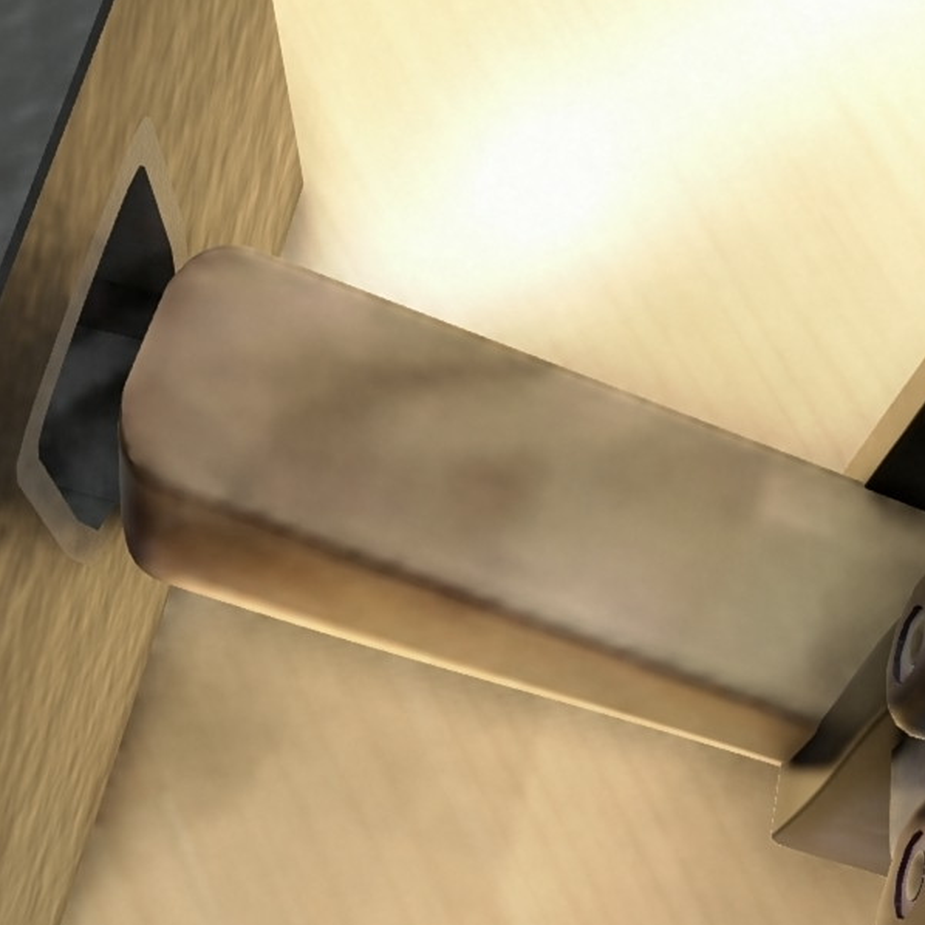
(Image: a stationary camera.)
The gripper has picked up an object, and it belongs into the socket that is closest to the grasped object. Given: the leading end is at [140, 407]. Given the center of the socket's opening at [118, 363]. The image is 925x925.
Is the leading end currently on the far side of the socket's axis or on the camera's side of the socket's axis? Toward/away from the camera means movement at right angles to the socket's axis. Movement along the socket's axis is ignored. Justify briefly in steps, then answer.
Leading end at [140, 407], socket at [118, 363]
Gap along the axis ≈ 1.1 mm
Pushed straight in, it lands at [128, 405]
Its miss has a component of 20.1 px away from the camera
Scale that way ≈ 3.08 px/mm
Offset = 20.1 / 3.08 = 6.5 mm
=> Far side
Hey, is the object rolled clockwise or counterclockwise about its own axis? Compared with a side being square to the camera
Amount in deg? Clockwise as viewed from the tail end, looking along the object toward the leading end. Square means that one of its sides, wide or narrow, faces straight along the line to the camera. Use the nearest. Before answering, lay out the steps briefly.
Across its leading end, its midline runs from [103, 496] to [174, 323]
Square to the camera, that would run from [110, 508] to [169, 307]
So it's rolled about 28° clockwise
=> 28 degrees clockwise
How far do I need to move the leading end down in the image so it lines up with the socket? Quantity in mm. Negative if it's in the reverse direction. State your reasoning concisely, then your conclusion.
Leading end at [140, 407], socket at [118, 363]
Gap along the axis ≈ 1.1 mm
Pushed straight in, it lands at [128, 405]
Its miss has a component of 37.5 px down in the image
Scale that way ≈ 11.2 px/mm
Offset = 37.5 / 11.2 = 3.3 mm
=> -3.3
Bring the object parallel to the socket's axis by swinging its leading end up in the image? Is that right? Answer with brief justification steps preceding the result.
Leading end at [140, 407]
50 mm back along its center line: [672, 561]
If it were straight, that would be at [680, 541]
The difference has a component of 20.9 px down in the image
At about 11.32 px/mm, that's 20.9 / 11.32 = 1.8 mm
Its tail end leans asin(1.8 / 50) = 2° that way, so its leading end points up in the image
=> No
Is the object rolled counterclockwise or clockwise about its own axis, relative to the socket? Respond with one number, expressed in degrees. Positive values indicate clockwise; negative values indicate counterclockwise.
10
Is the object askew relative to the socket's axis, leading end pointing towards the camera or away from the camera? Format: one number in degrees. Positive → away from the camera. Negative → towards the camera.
-3
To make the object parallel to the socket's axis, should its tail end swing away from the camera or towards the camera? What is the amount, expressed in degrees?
3 degrees towards
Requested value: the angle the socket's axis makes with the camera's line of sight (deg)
74
